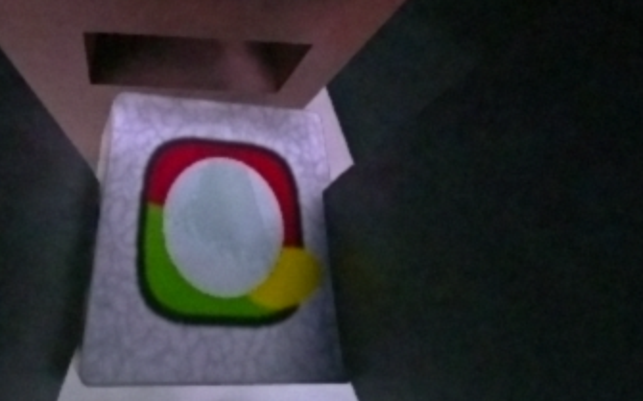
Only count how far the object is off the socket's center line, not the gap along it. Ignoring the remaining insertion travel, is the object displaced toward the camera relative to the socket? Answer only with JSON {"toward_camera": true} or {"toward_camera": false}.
{"toward_camera": false}

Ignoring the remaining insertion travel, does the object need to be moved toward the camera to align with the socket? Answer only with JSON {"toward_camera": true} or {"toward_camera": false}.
{"toward_camera": true}

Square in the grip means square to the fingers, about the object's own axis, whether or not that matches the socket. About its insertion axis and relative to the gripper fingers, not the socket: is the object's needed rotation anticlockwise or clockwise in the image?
anticlockwise

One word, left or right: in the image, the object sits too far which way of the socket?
right

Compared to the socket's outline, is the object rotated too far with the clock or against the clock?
with

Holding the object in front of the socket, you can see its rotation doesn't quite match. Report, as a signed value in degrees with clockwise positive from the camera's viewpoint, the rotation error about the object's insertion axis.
+7 degrees

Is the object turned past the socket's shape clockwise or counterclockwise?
clockwise
